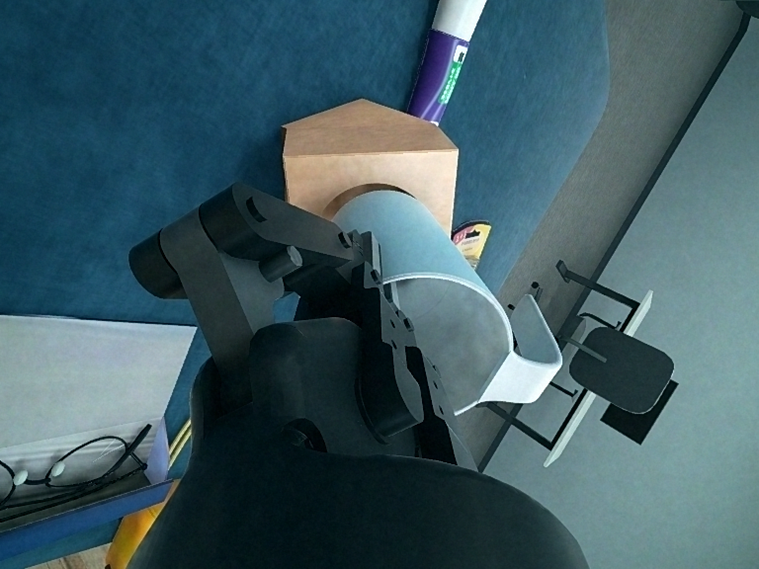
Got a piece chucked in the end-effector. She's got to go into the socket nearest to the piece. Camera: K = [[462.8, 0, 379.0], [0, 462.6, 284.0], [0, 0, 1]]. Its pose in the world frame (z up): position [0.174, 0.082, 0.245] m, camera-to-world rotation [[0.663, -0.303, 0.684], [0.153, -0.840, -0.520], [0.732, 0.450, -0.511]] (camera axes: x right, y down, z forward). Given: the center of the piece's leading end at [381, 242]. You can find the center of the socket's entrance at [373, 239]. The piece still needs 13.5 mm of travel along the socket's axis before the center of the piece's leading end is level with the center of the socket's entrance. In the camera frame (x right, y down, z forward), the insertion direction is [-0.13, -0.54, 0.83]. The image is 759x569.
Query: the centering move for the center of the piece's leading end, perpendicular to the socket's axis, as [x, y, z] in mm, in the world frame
[-2.0, -4.8, -1.7]
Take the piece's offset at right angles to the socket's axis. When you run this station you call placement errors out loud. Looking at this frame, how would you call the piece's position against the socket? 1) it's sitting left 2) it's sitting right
2
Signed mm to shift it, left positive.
4.2 mm
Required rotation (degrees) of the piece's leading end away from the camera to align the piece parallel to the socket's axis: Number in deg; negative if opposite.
0
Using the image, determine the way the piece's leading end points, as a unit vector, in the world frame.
[0.66, 0.00, -0.75]
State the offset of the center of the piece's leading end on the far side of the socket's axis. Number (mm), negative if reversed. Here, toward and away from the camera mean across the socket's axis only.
-3.5
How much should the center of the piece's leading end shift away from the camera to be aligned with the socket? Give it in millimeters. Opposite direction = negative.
3.5
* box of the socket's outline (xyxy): [314, 183, 430, 287]
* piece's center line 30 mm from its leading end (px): [388, 268]
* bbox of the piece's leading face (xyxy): [325, 189, 436, 289]
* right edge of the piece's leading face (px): [436, 228]
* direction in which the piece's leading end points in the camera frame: [-0.12, -0.53, 0.84]
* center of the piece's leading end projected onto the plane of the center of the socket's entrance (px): [378, 232]
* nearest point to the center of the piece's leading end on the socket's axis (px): [376, 249]
